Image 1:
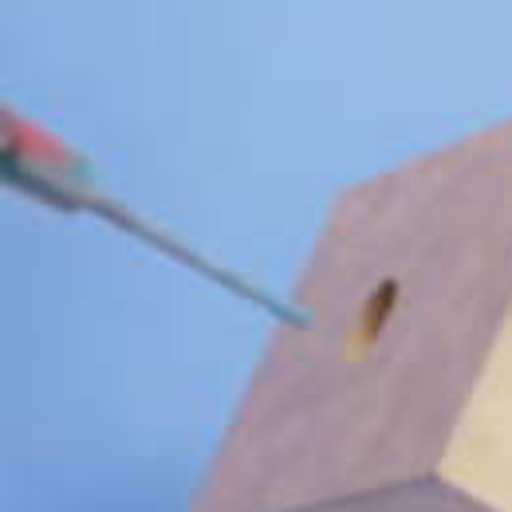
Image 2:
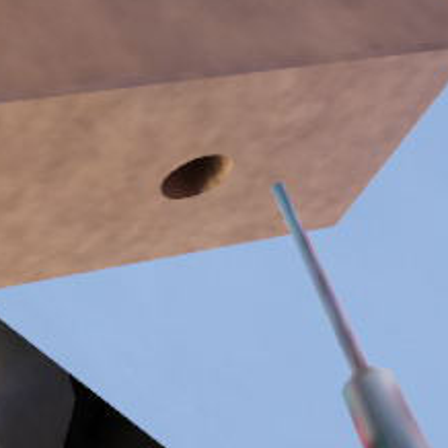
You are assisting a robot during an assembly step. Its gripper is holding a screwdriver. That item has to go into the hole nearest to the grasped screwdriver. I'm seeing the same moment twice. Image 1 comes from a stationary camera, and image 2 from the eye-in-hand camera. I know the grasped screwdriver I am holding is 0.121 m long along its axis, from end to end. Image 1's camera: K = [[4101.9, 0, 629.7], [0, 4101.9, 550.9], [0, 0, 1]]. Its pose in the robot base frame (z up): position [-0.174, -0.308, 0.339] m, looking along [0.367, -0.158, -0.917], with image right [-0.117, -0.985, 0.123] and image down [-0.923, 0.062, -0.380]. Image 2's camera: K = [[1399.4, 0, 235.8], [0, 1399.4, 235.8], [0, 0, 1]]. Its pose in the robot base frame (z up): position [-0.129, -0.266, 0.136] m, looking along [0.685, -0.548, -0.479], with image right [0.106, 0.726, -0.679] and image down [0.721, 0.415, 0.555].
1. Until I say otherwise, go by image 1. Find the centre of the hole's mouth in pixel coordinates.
(370, 321)
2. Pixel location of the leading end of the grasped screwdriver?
(306, 322)
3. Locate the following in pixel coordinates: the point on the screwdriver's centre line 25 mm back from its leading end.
(4, 149)
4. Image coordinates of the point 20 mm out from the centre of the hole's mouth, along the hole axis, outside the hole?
(129, 178)
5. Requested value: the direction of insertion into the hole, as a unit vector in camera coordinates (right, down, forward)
[0.80, 0.47, 0.36]
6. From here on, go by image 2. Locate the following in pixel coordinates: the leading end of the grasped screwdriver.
(276, 185)
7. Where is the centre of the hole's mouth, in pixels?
(196, 177)
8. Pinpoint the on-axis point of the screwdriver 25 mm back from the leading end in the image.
(394, 445)
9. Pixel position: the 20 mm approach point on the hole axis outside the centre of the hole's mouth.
(282, 387)
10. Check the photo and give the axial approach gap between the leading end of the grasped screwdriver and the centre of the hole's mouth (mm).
2.1 mm
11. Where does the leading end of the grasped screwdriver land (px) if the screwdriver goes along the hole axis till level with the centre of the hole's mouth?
(268, 165)
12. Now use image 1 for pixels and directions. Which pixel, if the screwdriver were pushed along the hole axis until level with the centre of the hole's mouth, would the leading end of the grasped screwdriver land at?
(330, 336)
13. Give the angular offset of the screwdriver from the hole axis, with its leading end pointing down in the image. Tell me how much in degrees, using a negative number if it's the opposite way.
-1
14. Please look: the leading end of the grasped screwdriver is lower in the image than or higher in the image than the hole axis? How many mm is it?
Lower, 2.3 mm
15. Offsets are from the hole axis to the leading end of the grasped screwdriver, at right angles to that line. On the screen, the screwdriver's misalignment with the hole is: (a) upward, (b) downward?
(b) downward
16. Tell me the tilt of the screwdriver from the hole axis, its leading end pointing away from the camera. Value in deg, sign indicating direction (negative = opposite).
0
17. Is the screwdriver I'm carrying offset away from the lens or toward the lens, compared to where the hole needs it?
It's offset away from the lens.
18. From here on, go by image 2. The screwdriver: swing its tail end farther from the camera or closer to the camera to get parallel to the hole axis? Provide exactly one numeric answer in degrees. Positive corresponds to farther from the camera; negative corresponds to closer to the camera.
0
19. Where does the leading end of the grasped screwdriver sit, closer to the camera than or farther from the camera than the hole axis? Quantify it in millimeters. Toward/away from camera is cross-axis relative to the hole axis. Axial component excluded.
Farther, 3.6 mm
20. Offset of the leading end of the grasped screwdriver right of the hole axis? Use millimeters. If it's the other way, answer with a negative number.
6.1
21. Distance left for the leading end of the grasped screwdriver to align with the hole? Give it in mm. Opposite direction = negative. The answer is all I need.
6.1
